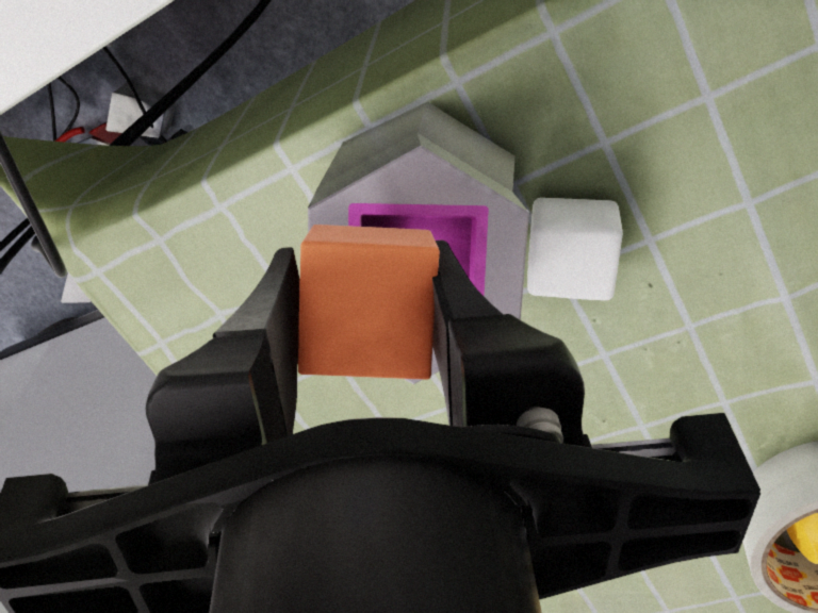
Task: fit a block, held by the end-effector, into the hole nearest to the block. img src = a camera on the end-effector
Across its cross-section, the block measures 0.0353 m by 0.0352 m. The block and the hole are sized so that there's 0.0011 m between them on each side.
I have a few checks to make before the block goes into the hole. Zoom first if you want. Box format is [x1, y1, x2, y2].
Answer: [180, 90, 560, 470]
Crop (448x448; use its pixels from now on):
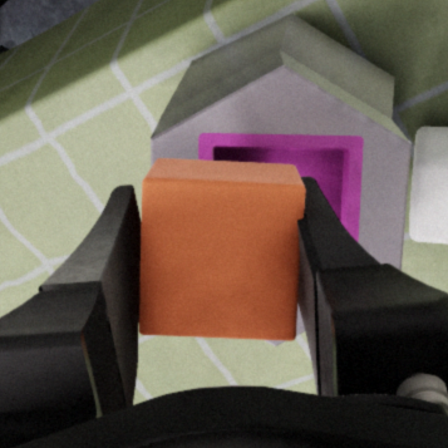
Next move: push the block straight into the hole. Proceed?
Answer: No. Tilt the block's back end 5.9° to the far side, pivoting on its leading end. Move the block 14.9 mm right and 2.1 mm to the far side. Then push it straight in.
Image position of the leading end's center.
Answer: (223, 229)
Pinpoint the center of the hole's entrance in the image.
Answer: (279, 213)
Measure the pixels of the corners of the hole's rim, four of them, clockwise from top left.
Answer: (211, 146), (350, 148), (343, 278), (211, 276)
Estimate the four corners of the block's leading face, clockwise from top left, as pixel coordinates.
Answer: (156, 157), (296, 163), (288, 298), (152, 292)
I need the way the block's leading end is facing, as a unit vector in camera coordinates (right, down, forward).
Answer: [-0.04, -0.23, 0.97]
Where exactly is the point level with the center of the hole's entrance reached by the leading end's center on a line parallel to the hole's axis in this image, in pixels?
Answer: (225, 207)
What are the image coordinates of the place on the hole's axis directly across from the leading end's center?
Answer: (282, 235)
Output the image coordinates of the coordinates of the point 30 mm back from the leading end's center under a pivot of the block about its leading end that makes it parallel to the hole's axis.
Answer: (220, 269)
